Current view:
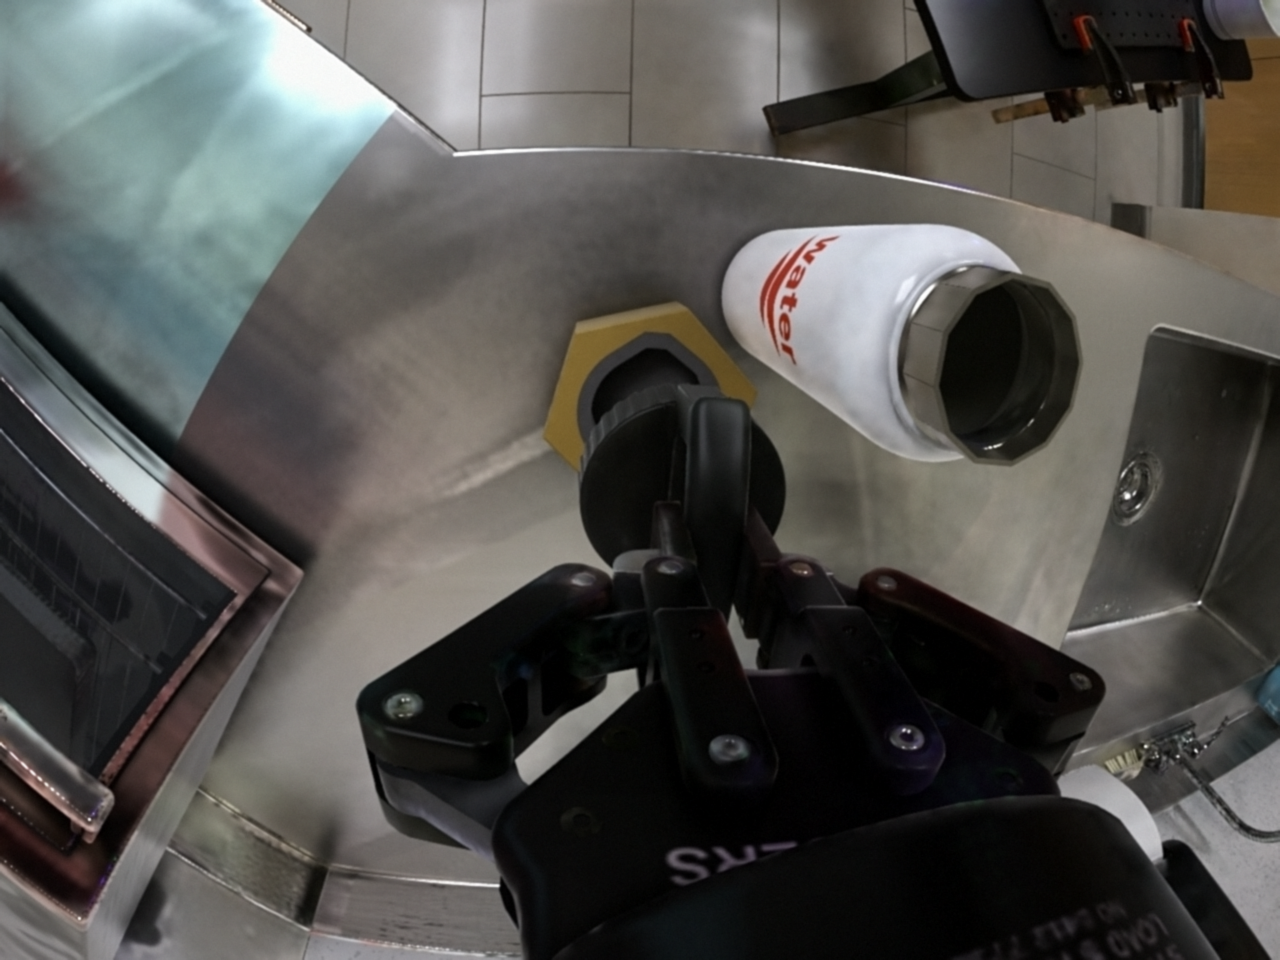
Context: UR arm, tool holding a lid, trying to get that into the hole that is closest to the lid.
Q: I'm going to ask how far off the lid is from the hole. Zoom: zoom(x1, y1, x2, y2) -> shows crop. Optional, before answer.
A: zoom(410, 230, 830, 650)
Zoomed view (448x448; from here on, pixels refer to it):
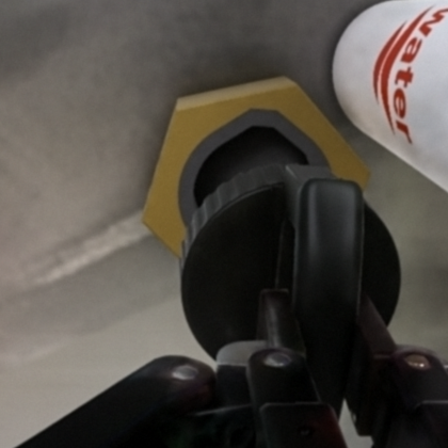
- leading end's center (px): x=283, y=264
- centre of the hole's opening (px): x=257, y=196
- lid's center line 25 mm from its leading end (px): x=295, y=296
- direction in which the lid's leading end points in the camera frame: [-0.09, -0.37, 0.93]
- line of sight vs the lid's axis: 23 deg
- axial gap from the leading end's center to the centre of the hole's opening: 144 mm
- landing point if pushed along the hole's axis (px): x=247, y=167
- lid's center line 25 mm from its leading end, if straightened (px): x=295, y=295
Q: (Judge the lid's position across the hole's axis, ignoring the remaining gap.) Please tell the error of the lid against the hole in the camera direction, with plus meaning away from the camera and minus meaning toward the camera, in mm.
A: -17 mm
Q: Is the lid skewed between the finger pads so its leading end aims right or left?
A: left
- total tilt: 0 deg
